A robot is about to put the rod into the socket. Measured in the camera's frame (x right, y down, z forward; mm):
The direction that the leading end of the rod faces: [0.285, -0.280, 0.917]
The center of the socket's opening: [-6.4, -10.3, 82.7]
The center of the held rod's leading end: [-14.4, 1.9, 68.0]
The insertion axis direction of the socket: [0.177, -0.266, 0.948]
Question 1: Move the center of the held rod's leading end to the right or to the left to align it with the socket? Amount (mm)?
right, 5 mm
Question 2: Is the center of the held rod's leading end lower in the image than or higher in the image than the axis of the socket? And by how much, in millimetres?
lower, 8 mm
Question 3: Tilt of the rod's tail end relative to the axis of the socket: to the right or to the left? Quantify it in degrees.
left, 6.4°
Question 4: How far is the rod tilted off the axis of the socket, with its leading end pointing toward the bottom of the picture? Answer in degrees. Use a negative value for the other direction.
-1.2
